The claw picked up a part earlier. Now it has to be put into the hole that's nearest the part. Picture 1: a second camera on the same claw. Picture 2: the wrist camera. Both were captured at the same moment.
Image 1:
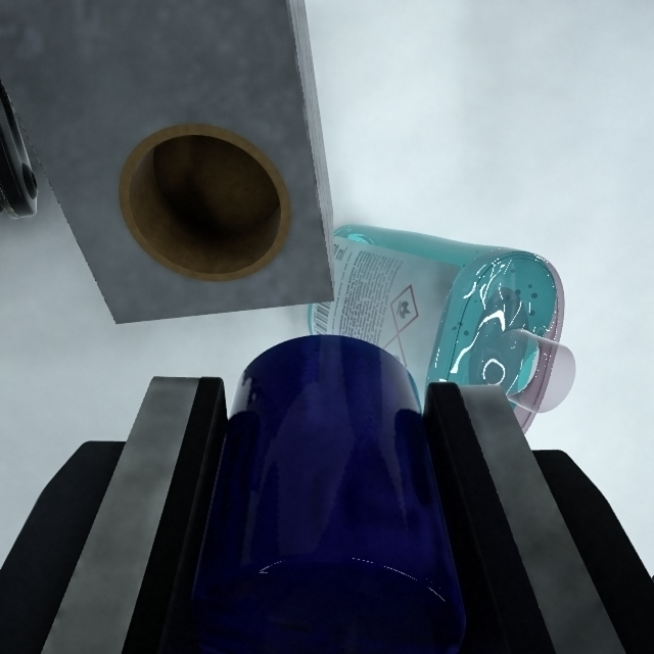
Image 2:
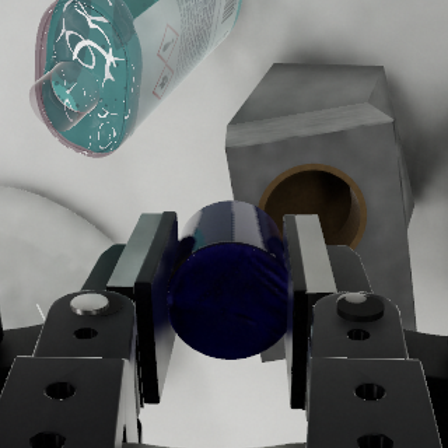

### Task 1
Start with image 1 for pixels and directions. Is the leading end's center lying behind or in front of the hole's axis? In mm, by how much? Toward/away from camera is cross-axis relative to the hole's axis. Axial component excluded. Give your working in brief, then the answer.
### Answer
Image 1: leading end at [326, 406], hole at [205, 210]
Image 2: leading end at [230, 250], hole at [312, 218]
Let g be the gap along the axis, d the offset away from image 1's camera, and s the offset to the right in image 1
s ≈ 21.9 mm
In image 1 it looks 15.7 mm out along the axis: 0.48 g + 0.85 d - 0.2 s = 15.7
In image 2 it looks 0.4 mm out along the axis: 0.29 g - 0.8 d - 0.52 s = 0.4
Solving: g = 41.4 mm, d = 0.3 mm
Answer: 0.3 mm behind

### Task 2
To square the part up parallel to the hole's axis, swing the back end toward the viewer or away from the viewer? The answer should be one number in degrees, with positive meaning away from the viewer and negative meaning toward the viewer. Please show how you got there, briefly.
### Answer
Leading end at [326, 406]
20 mm back along its center line: [323, 563]
If it were straight, that would be at [325, 568]
The difference has a component of 5.0 px toward the viewer
At about 6.07 px/mm, that's 5.0 / 6.07 = 0.8 mm
Its back end leans asin(0.8 / 20) = 2° that way, so its leading end points away from the viewer
Answer: 2

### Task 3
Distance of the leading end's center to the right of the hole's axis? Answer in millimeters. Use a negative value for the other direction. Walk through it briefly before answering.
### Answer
Leading end at [326, 406], hole at [205, 210]
Gap along the axis ≈ 41.6 mm
Pushed straight in, it lands at [327, 238]
Its miss has a component of 124.4 px to the right
Scale that way ≈ 5.67 px/mm
Offset = 124.4 / 5.67 = 21.9 mm
Answer: 21.9
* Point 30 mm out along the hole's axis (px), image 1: [164, 312]
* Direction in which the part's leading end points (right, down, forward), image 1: [0.01, -0.58, 0.81]
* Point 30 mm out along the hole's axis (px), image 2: [325, 253]
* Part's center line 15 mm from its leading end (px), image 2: [230, 278]
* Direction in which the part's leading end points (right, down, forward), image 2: [0.01, -0.18, 0.98]
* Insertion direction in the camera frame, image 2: [0.01, -0.13, 0.99]
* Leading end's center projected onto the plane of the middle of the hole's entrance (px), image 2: [232, 201]
